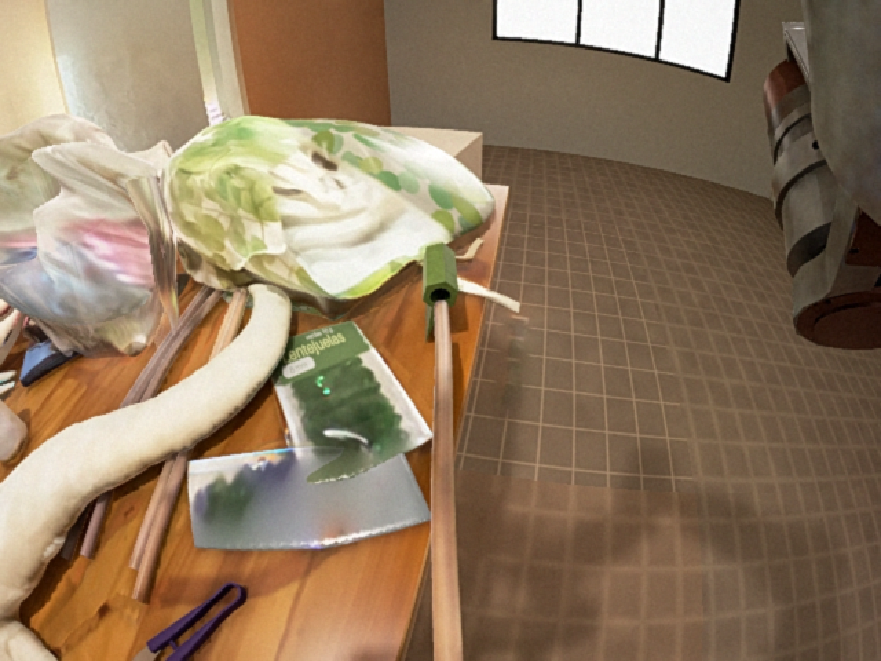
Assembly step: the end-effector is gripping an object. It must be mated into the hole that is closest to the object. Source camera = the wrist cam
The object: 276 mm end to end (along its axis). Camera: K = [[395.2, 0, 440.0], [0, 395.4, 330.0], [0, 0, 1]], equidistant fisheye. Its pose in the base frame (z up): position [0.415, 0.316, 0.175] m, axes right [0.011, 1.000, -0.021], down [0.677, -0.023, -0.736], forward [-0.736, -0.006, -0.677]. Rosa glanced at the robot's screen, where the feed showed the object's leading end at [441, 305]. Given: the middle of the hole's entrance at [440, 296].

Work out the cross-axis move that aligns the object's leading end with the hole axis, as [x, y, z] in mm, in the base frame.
[0.0, -0.1, -2.9]

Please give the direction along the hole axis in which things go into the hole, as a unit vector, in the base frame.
[-1.00, -0.02, 0.00]

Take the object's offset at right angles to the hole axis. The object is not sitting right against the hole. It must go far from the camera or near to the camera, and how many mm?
Far from the camera, by 2.9 mm.

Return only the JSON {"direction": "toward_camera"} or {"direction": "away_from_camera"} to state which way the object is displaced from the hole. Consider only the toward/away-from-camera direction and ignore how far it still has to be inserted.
{"direction": "toward_camera"}

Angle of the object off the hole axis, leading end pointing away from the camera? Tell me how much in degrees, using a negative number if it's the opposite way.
6.4

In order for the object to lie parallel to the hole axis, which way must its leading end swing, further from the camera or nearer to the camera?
nearer
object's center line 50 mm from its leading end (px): [442, 354]
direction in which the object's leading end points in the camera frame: [-0.02, -0.59, 0.81]
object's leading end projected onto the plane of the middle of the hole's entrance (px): [440, 293]
